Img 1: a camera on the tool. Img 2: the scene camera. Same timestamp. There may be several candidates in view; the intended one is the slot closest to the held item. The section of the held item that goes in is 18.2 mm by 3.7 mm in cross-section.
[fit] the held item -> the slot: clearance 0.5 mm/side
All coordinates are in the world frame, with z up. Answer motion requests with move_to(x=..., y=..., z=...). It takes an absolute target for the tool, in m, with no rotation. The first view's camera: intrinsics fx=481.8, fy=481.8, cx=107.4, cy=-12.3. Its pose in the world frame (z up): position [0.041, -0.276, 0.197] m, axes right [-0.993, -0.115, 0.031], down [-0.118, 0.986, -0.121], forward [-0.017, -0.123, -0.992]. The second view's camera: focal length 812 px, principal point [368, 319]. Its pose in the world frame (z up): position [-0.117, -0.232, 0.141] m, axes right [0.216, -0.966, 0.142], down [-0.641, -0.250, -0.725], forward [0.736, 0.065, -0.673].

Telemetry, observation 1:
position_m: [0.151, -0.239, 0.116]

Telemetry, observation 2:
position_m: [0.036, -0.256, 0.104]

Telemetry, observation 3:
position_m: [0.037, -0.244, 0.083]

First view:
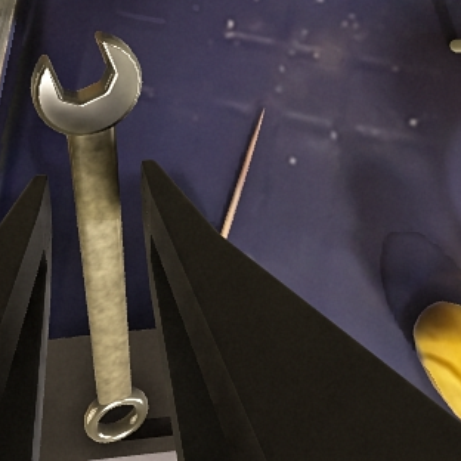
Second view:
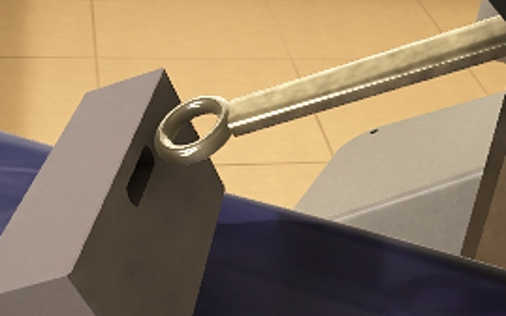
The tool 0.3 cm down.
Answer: move_to(x=0.037, y=-0.244, z=0.080)
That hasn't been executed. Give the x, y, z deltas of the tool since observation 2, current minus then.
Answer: [0.001, 0.012, -0.021]
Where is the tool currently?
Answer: [0.037, -0.244, 0.083]
